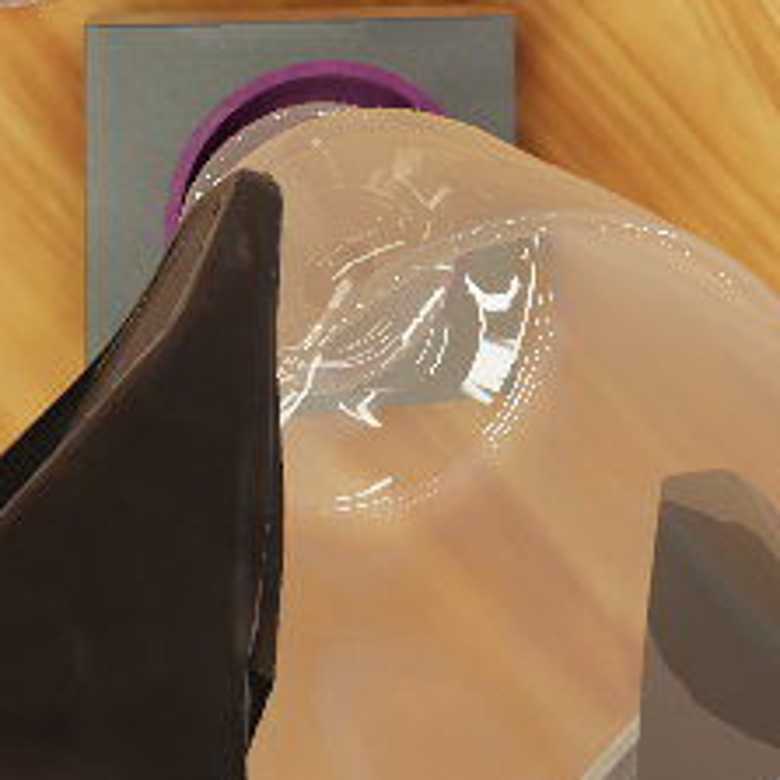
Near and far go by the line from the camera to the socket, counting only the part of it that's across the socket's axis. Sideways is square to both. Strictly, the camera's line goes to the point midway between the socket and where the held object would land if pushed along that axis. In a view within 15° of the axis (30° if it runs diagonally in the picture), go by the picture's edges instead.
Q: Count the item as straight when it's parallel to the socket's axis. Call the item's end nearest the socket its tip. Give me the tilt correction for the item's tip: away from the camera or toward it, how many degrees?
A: Toward the camera, 2°
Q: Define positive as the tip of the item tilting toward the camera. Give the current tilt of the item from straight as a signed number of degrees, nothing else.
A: -2
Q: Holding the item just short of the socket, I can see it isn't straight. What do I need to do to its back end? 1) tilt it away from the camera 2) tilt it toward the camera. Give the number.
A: 1
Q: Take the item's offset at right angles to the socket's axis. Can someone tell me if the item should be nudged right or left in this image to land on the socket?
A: It should be nudged right.
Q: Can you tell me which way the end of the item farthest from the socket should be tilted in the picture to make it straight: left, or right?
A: Left
